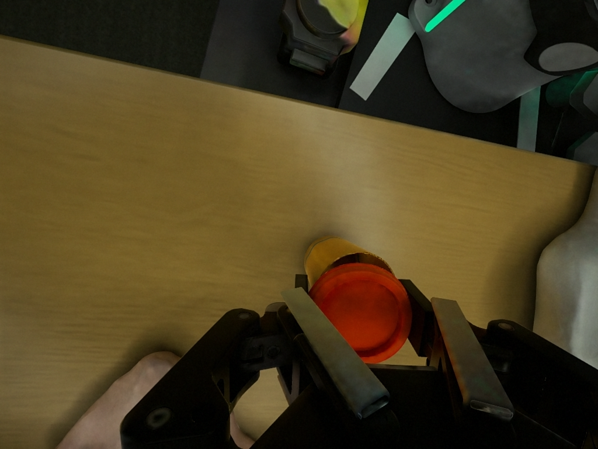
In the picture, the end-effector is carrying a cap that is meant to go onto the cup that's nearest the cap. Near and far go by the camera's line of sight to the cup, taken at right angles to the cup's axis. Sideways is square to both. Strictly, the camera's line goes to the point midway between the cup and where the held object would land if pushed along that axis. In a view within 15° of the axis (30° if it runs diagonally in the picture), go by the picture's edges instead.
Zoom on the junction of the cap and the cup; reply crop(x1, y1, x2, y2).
crop(270, 200, 440, 370)
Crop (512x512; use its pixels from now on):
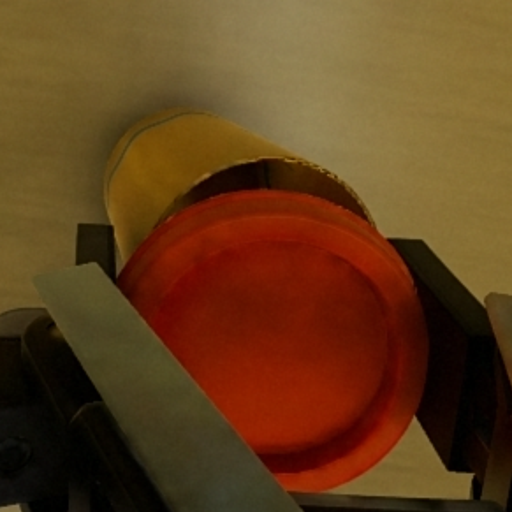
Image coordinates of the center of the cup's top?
(266, 280)
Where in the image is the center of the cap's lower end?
(262, 338)
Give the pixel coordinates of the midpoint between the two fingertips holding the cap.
(241, 275)
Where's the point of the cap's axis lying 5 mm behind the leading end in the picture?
(269, 353)
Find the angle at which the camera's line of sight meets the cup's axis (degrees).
31
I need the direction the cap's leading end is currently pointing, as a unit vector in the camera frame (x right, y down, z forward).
[-0.03, -0.19, 0.98]
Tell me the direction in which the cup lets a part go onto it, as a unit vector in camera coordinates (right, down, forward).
[-0.22, -0.13, 0.97]
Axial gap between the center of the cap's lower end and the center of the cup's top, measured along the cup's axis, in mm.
7.2 mm
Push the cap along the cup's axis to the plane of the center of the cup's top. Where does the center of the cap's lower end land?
(245, 321)
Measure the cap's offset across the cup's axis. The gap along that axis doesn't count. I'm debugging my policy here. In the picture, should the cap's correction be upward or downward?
Upward
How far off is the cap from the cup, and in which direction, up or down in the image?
7.6 mm down
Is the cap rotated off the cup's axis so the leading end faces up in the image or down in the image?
Up
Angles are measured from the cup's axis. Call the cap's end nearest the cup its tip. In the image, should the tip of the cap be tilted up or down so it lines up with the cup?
down
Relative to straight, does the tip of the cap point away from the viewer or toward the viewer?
away
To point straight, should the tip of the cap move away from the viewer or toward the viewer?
toward
